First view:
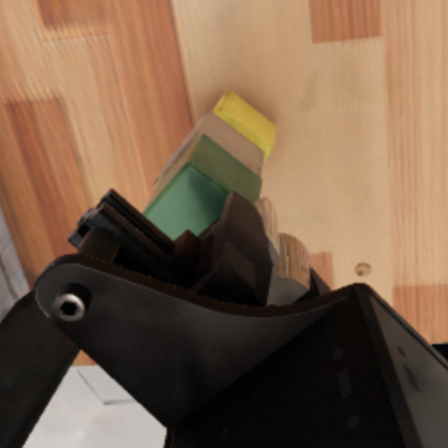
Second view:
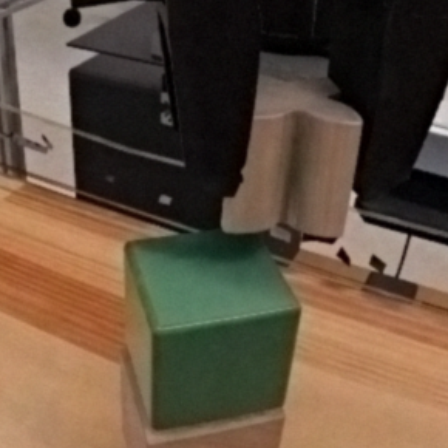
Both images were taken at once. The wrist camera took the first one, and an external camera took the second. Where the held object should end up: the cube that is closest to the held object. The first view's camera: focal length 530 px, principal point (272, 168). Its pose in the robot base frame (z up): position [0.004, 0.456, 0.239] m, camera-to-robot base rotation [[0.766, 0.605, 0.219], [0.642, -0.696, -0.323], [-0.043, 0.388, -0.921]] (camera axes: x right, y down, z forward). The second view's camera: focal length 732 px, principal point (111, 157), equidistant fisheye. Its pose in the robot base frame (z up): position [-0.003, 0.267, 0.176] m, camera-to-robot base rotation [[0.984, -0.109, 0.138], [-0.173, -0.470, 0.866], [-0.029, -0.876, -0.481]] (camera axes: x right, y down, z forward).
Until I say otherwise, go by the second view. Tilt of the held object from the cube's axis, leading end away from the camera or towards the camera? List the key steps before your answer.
Leading end at (279, 206)
20 mm back along its center line: (290, 115)
If it were straight, that would be at (287, 118)
The difference has a component of 2.4 px away from the camera
At about 2.22 px/mm, that's 2.4 / 2.22 = 1.1 mm
Its back end leans asin(1.1 / 20) = 3° that way, so its leading end points towards the camera
=> towards
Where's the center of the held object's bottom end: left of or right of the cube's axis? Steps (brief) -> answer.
Leading end at (279, 206), cube at (209, 271)
Gap along the axis ≈ 6.6 mm
Pushed straight on, it lands at (276, 232)
Its miss has a component of 63.7 px right
Scale that way ≈ 4.93 px/mm
Offset = 63.7 / 4.93 = 12.9 mm
=> right
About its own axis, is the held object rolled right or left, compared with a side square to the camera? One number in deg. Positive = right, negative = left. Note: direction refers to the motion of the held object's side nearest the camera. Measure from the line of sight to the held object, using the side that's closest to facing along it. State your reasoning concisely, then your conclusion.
Across its leading end, its midline runs from (220, 203) to (337, 208)
Square to the camera, that would run from (220, 198) to (338, 213)
So it's rolled about 9° right
=> 9
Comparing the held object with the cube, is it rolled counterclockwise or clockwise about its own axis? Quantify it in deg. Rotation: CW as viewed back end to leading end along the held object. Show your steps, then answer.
Across its leading end, its midline runs from (220, 203) to (337, 208)
Matched to the cube, that would run from (222, 211) to (332, 200)
So it's rolled about 16° clockwise
=> clockwise, 16 degrees
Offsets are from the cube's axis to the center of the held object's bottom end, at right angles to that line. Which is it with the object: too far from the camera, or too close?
Too far from the camera, 15.3 mm.
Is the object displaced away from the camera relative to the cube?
Yes
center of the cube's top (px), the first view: (196, 219)
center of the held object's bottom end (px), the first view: (256, 242)
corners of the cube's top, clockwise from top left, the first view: (187, 160), (259, 215), (205, 272), (135, 223)
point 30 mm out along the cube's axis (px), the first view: (177, 271)
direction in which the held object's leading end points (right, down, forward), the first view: [-0.02, -0.38, 0.92]
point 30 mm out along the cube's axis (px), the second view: (216, 133)
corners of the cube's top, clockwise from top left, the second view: (122, 239), (254, 221), (305, 306), (153, 332)
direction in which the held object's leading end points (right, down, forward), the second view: [0.00, 0.90, 0.44]
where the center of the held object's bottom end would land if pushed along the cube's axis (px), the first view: (257, 231)
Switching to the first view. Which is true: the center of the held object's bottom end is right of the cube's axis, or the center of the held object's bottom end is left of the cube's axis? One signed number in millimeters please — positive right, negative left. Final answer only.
20.0
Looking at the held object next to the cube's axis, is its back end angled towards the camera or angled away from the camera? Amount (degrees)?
towards, 1 degree
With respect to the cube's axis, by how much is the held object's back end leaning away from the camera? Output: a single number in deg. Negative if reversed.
-1
